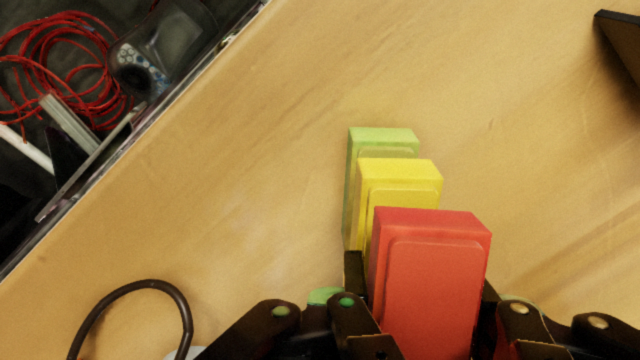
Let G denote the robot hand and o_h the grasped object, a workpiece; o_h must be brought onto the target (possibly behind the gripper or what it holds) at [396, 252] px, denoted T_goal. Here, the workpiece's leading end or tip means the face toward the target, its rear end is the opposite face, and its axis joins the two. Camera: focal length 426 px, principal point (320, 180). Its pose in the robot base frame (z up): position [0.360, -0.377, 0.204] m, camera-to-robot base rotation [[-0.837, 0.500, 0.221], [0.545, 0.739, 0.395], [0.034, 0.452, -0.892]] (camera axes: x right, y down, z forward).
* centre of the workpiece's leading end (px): (412, 295)
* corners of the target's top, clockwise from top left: (369, 188), (440, 189), (418, 306), (357, 306)
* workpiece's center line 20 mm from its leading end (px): (423, 329)
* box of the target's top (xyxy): [357, 188, 440, 306]
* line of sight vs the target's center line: 38 degrees
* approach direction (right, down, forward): [-0.03, -0.45, 0.89]
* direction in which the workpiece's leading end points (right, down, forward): [0.03, -0.25, 0.97]

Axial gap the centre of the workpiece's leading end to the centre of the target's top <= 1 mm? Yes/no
no
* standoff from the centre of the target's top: 29.0 mm
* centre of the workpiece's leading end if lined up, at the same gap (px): (412, 302)

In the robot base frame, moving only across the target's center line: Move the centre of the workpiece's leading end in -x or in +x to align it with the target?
+x

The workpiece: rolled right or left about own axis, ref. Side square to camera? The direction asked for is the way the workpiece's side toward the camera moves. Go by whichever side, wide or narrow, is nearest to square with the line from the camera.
right

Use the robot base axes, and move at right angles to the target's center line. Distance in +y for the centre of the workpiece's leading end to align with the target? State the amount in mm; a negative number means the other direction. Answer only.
+2.8

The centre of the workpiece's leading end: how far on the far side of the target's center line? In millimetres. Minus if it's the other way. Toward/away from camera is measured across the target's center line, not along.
-3.1

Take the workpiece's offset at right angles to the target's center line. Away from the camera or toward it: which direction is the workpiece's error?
Toward the camera.

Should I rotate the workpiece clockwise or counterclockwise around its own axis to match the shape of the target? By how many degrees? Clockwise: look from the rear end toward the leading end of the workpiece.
counterclockwise, 1 degree

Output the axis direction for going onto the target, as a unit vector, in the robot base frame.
[0.00, 0.00, -1.00]

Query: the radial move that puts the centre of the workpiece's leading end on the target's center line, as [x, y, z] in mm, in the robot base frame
[1.4, 2.8, 0.0]

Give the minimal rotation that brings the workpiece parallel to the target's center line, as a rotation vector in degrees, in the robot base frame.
[-12, 3, 0]

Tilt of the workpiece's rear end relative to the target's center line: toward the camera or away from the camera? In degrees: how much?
toward, 13 degrees

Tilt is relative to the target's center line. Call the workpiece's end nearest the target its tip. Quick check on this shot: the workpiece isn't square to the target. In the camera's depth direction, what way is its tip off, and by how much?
Away from the camera, 13°
